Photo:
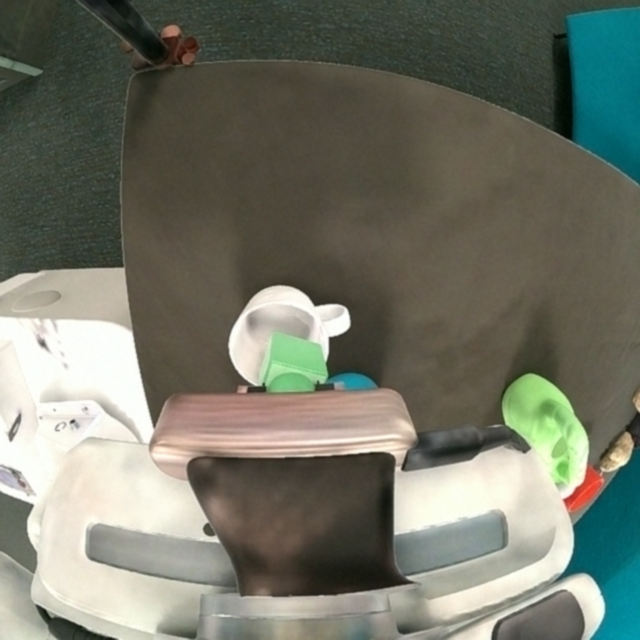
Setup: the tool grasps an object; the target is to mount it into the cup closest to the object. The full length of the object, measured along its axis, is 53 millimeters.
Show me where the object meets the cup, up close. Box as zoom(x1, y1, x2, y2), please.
zoom(200, 270, 430, 500)
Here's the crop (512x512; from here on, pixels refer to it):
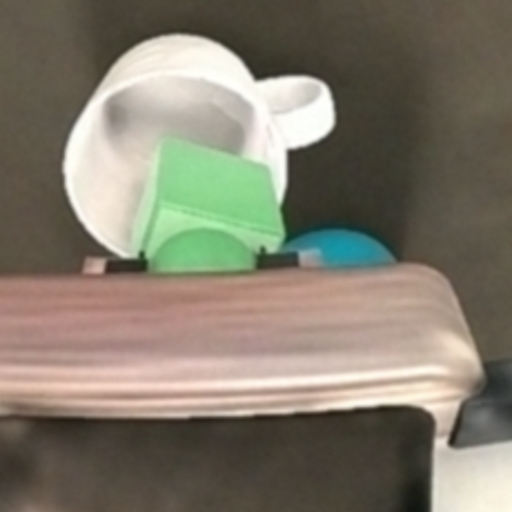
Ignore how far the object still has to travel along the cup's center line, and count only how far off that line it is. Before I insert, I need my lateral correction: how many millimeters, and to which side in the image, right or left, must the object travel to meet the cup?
6.7 mm, left
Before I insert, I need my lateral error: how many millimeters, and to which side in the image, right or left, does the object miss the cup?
6.7 mm, right
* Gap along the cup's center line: 0.8 mm
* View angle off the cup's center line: 28 degrees
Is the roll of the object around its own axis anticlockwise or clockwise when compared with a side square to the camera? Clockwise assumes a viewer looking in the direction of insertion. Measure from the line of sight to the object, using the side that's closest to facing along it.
Clockwise
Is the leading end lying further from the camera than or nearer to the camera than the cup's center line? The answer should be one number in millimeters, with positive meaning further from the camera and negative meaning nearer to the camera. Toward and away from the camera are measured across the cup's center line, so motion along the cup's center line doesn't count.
6.0
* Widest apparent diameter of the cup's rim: 209 px
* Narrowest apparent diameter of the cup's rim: 188 px
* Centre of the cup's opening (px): (176, 177)
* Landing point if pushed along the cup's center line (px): (200, 196)
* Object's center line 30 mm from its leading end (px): (202, 259)
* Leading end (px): (200, 197)
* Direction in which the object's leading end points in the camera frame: [-0.10, -0.40, 0.91]
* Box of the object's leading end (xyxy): [131, 133, 272, 255]
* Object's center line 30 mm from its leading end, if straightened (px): (202, 258)
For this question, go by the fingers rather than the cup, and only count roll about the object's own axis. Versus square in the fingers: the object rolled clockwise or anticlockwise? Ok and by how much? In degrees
Clockwise, 20 degrees
